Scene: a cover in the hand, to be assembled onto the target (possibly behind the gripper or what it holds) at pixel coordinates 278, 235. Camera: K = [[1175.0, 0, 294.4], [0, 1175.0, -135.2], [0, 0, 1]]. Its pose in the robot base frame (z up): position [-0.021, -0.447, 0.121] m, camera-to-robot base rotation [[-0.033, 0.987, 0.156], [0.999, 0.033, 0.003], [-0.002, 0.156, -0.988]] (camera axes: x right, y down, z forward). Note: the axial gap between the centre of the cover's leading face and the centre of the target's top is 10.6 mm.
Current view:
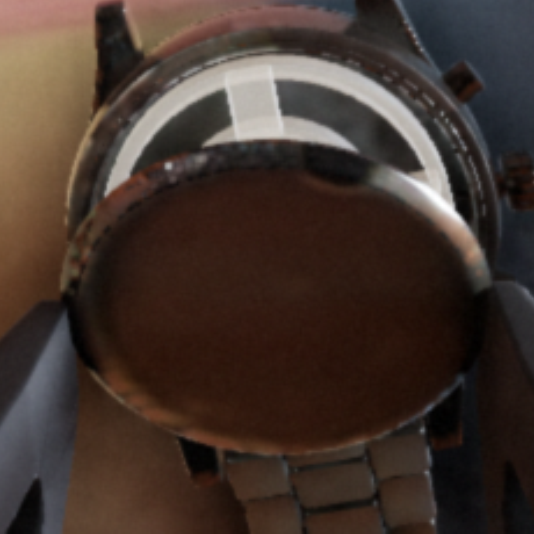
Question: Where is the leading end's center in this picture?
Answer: [276, 299]
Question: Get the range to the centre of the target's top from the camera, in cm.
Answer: 12.4 cm
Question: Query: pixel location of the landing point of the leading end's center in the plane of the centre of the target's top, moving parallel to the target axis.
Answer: [278, 244]
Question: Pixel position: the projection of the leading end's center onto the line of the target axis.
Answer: [276, 289]
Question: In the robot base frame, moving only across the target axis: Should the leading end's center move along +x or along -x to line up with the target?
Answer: -x
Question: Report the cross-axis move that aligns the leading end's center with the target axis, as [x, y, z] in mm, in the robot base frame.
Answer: [-1.0, -0.1, 0.0]
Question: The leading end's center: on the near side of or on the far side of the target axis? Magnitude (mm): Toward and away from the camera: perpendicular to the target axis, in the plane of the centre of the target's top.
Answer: Far side, 1.0 mm
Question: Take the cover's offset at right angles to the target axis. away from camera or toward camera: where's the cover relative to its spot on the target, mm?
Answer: away from camera, 1.0 mm
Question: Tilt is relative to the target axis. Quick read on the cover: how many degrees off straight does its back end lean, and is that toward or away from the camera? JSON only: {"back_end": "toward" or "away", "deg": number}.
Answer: {"back_end": "away", "deg": 18.3}
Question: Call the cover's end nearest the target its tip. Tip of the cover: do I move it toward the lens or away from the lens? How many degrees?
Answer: Away from the lens, 18.3°
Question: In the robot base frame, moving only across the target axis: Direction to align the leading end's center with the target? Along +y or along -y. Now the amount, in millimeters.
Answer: -y, 0.1 mm
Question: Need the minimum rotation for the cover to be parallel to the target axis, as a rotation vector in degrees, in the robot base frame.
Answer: [0, -18, 0]
